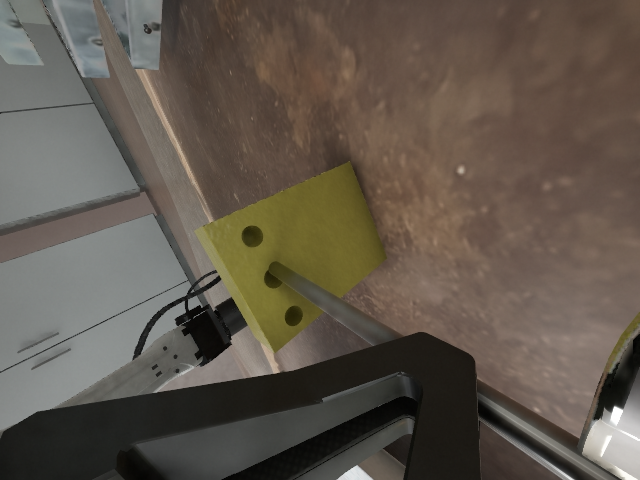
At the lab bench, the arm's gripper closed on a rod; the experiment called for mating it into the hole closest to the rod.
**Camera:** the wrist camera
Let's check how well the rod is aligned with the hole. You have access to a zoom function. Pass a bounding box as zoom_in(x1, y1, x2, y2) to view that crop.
zoom_in(230, 220, 330, 320)
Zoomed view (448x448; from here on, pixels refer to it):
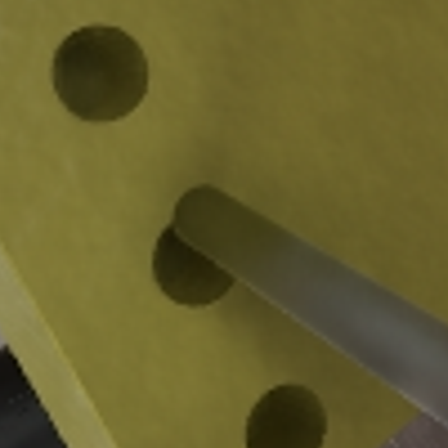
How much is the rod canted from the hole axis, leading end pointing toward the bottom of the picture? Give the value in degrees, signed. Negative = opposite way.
-13
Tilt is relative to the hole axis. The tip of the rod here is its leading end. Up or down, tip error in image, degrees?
Up 13°
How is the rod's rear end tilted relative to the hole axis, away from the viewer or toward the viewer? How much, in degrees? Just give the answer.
6 degrees away
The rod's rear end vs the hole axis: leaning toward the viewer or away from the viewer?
away
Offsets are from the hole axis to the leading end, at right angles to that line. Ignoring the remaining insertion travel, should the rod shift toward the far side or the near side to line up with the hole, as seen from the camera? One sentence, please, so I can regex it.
It should shift toward the far side.
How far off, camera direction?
2 mm too close to the camera.
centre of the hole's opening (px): (197, 259)
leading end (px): (196, 211)
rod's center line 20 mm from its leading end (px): (280, 265)
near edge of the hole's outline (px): (153, 252)
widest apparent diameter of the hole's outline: 97 px
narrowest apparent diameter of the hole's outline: 87 px
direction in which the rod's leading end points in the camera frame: [-0.59, -0.20, 0.78]
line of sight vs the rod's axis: 32 degrees
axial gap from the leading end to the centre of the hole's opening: 0.001 m
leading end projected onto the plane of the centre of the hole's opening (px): (191, 211)
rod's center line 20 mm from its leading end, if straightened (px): (273, 220)
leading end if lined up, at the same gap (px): (202, 260)
